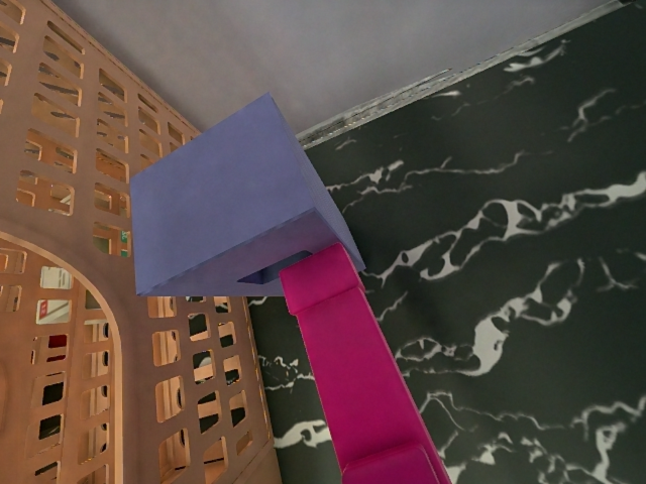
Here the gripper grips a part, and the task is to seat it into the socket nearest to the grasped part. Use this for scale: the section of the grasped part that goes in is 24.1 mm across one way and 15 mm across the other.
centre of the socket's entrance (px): [281, 269]
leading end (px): [315, 262]
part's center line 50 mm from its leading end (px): [377, 431]
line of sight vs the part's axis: 65.6°
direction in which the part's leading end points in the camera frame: [-0.33, -0.81, 0.48]
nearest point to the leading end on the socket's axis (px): [282, 274]
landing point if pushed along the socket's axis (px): [313, 256]
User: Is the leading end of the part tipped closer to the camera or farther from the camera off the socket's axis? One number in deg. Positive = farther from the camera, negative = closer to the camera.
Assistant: +9.4
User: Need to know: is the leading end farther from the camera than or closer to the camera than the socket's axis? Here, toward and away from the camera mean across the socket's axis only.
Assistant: closer
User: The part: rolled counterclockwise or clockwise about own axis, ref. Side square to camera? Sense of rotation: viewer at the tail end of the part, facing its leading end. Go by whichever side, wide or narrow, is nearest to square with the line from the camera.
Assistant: counterclockwise
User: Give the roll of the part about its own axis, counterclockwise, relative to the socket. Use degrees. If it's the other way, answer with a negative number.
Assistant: -1.3
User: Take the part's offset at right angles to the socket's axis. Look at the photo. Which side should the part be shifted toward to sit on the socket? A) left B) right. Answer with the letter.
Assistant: A
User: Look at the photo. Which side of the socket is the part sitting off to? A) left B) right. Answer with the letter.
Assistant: B
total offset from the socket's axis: 12.6 mm
